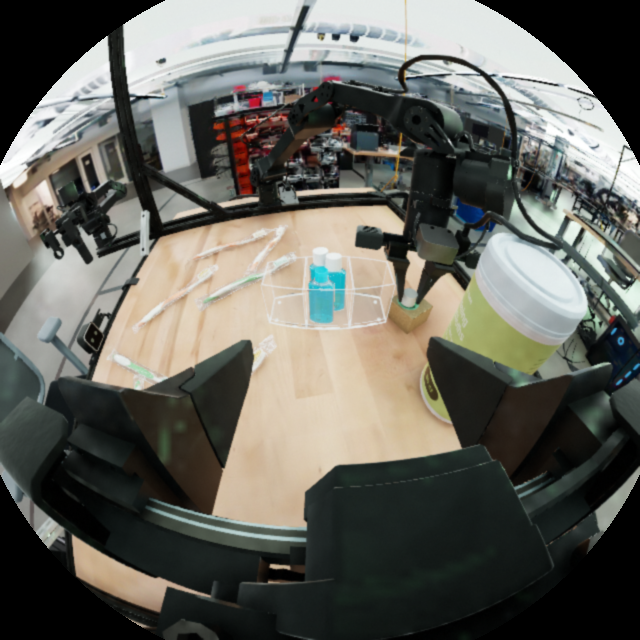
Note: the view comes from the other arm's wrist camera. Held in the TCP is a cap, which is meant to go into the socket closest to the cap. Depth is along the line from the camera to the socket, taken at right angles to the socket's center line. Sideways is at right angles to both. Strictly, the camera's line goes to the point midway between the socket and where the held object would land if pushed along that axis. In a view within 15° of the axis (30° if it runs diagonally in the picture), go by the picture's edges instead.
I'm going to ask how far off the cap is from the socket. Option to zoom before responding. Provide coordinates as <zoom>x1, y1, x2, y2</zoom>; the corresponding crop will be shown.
<zoom>370, 250, 470, 350</zoom>
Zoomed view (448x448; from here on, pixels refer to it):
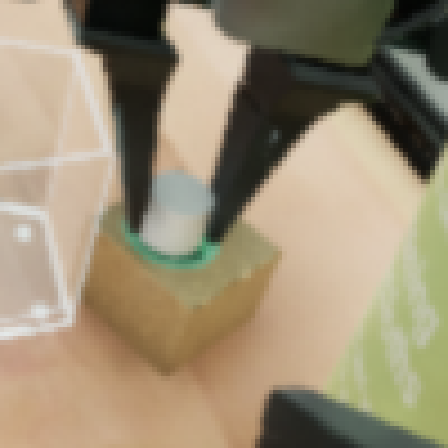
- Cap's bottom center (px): (168, 231)
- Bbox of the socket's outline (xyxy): [131, 203, 211, 262]
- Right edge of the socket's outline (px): (210, 246)
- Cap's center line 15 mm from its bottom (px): (180, 199)
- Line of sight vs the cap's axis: 49 degrees
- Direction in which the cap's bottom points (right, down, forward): [-0.01, 0.65, 0.76]
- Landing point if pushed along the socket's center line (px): (166, 236)
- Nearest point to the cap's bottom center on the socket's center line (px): (173, 227)
